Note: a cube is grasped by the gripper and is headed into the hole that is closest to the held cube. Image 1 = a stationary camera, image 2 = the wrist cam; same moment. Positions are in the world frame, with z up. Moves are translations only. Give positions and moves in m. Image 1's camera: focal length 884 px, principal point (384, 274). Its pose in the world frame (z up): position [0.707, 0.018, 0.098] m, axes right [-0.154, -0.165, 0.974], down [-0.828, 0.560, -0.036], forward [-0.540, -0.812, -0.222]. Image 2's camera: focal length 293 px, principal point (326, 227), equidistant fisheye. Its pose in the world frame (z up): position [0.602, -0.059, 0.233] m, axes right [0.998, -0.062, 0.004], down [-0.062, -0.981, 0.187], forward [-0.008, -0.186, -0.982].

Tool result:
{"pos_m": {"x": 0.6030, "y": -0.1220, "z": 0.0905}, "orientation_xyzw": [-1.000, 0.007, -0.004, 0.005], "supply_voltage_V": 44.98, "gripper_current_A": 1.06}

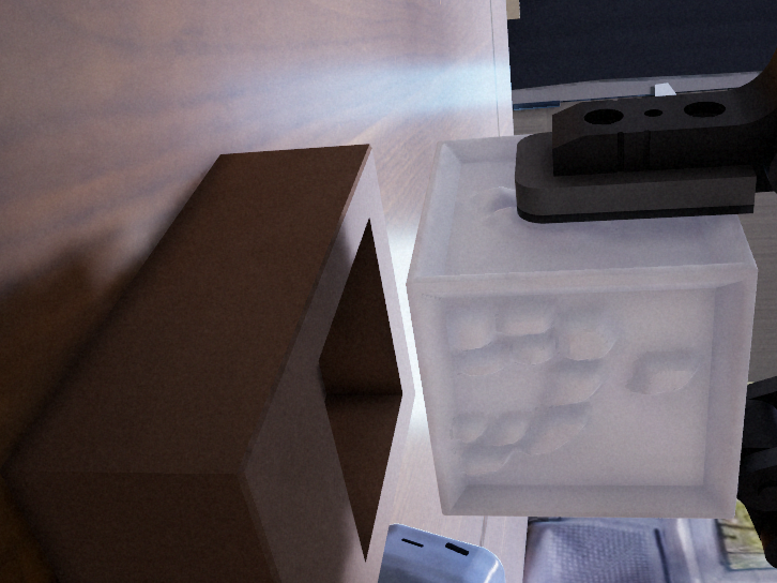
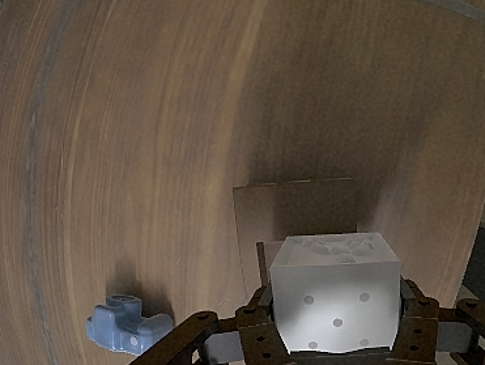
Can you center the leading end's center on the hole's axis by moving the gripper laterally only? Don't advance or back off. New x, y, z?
{"x": 0.5803, "y": -0.1295, "z": 0.0905}

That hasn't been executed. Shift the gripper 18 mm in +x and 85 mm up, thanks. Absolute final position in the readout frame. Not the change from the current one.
{"x": 0.6210, "y": -0.1220, "z": 0.1755}
